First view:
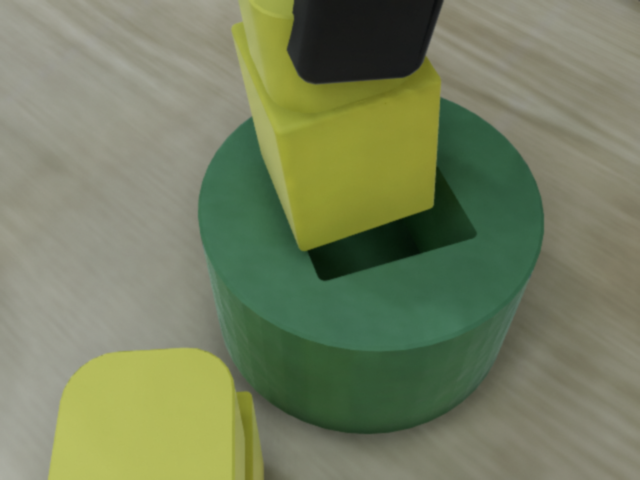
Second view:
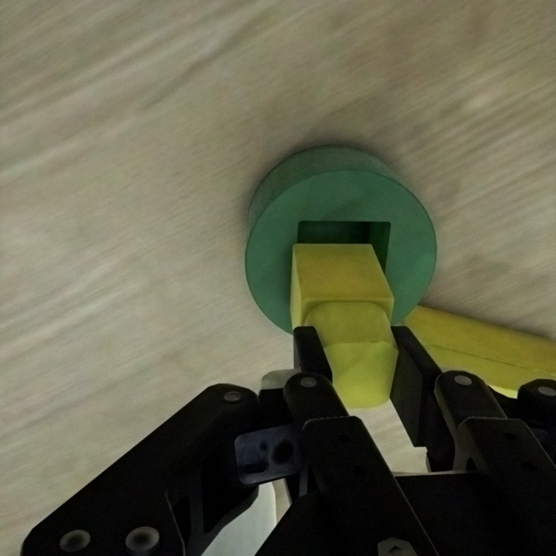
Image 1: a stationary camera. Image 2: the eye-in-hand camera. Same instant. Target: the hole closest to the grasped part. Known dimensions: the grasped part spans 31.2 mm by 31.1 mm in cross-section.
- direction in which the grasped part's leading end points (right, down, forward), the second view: [-0.05, -0.53, 0.84]
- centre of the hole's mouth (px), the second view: (341, 263)
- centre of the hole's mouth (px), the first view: (370, 196)
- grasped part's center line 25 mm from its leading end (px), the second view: (338, 313)
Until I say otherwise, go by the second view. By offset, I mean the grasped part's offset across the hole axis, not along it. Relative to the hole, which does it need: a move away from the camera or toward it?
toward
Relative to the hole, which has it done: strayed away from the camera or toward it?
away
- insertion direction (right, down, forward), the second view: [-0.04, -0.44, 0.90]
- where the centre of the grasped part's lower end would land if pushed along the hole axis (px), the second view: (328, 274)
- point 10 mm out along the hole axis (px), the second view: (345, 274)
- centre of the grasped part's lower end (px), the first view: (344, 178)
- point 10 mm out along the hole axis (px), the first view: (372, 166)
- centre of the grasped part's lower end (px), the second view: (329, 277)
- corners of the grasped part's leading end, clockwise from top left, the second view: (293, 243), (372, 243), (362, 308), (289, 308)
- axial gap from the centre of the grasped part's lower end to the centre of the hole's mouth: 2.8 mm
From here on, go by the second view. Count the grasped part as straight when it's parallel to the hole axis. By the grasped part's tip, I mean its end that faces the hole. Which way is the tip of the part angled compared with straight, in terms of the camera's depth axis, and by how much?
Toward the camera, 6.0°
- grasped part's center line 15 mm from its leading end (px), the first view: (339, 133)
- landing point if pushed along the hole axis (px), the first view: (343, 186)
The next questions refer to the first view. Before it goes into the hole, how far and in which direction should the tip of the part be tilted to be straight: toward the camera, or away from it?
3.3° toward the camera
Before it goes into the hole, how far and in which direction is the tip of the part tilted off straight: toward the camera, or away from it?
3.3° away from the camera
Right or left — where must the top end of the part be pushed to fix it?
It must be pushed to the right.
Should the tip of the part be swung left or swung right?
It should be swung left.
